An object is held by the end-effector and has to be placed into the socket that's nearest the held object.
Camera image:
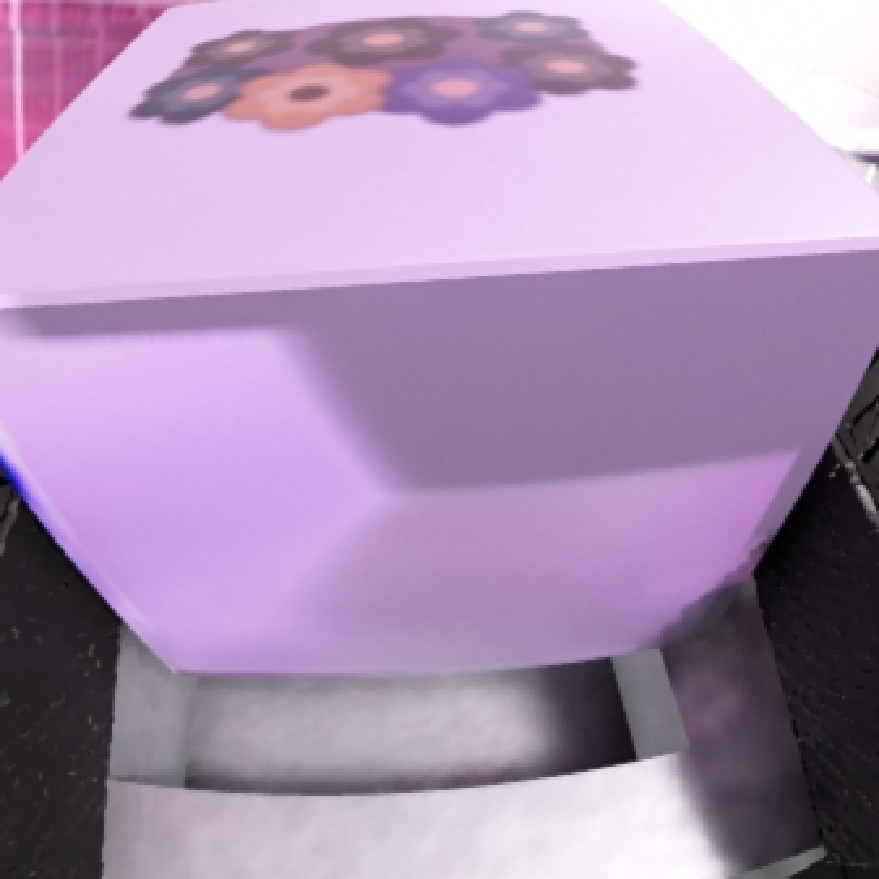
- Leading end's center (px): (427, 470)
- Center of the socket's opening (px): (374, 566)
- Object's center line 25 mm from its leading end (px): (415, 348)
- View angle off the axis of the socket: 37°
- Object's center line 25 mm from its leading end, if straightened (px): (409, 329)
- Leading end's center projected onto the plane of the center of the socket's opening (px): (431, 505)
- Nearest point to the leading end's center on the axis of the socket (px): (366, 532)
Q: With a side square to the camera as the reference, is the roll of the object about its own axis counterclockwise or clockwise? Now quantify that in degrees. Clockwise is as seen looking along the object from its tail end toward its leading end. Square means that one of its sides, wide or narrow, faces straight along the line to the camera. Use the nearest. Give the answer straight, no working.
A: 2° clockwise
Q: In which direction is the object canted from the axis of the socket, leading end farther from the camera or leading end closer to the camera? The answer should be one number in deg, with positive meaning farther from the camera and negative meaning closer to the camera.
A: 9
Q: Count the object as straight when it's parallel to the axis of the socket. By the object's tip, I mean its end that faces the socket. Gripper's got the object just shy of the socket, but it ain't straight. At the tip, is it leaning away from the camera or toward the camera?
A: Away
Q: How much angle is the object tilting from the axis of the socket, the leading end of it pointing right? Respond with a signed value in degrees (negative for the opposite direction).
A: 0
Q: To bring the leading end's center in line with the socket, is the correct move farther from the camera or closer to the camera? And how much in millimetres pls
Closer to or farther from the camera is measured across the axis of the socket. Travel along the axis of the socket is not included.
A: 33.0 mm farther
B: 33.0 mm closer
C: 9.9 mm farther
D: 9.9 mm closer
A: D
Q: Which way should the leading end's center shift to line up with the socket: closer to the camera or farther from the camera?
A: Closer
